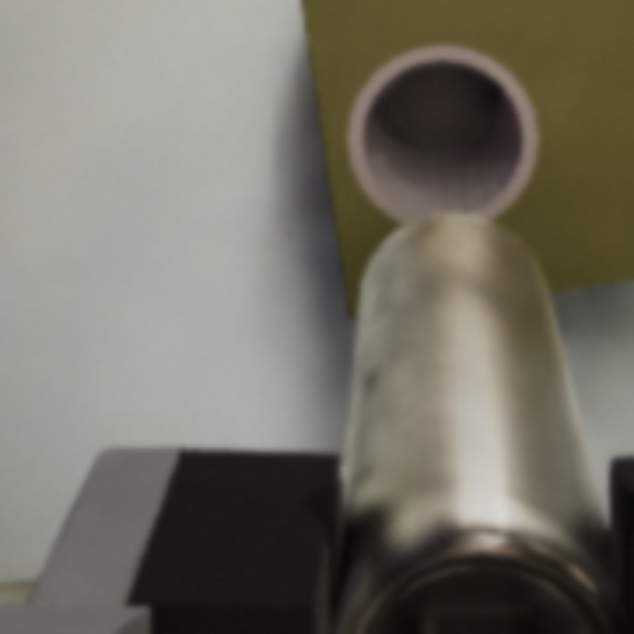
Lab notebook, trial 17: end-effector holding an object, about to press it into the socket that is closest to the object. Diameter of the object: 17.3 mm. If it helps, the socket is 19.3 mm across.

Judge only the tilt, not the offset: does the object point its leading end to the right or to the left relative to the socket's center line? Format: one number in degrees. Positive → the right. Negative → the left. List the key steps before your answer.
Leading end at (453, 299)
30 mm back along its center line: (467, 484)
If it were straight, that would be at (476, 473)
The difference has a component of 10.4 px to the left
At about 14.43 px/mm, that's 10.4 / 14.43 = 0.7 mm
Its rear end leans asin(0.7 / 30) = 1° that way, so its leading end points to the right
=> +1
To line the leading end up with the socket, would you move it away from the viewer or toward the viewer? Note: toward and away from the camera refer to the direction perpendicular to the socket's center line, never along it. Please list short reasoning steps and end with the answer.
Leading end at (453, 299), socket at (442, 139)
Gap along the axis ≈ 37.4 mm
Pushed straight in, it lands at (437, 176)
Its miss has a component of 36.2 px away from the viewer
Scale that way ≈ 8.24 px/mm
Offset = 36.2 / 8.24 = 4.4 mm
=> Toward
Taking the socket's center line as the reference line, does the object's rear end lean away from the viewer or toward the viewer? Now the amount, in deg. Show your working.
Leading end at (453, 299)
30 mm back along its center line: (467, 484)
If it were straight, that would be at (476, 473)
The difference has a component of 9.9 px away from the viewer
At about 14.37 px/mm, that's 9.9 / 14.37 = 0.7 mm
Its rear end leans asin(0.7 / 30) = 1° that way, so its leading end points toward the viewer
=> 1 deg away
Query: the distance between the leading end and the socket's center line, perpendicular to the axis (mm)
4.6
